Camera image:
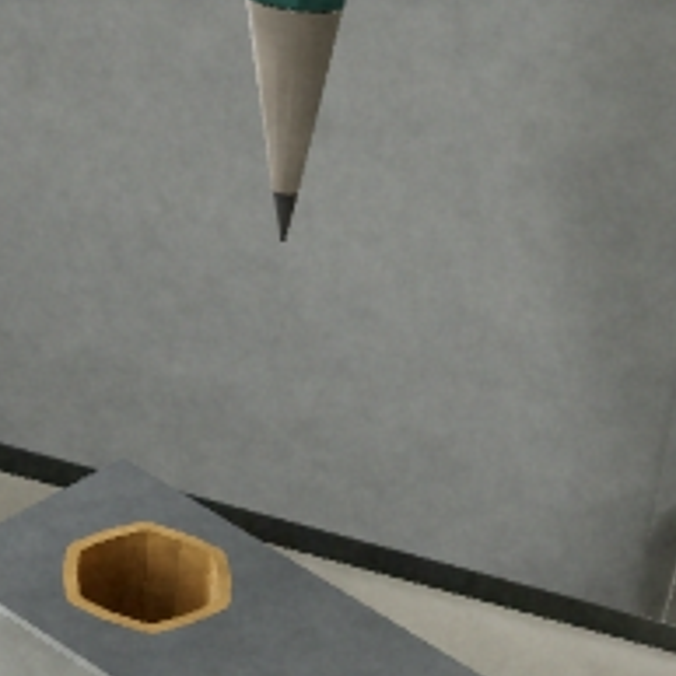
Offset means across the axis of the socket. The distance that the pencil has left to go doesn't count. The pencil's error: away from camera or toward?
Away from the camera.
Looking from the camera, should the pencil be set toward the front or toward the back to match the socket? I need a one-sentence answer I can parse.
It should be set toward the front.
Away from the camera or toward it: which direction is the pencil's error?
Away from the camera.
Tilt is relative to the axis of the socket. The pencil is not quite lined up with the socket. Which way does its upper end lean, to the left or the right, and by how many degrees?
To the left, 3°
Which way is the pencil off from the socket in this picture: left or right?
right
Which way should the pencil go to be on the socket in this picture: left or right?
left
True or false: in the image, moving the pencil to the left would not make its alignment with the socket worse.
True
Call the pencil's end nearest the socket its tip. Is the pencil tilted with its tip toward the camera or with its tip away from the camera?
It's tilted 10° with its tip toward the camera.
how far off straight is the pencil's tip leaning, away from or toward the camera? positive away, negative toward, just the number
-10°
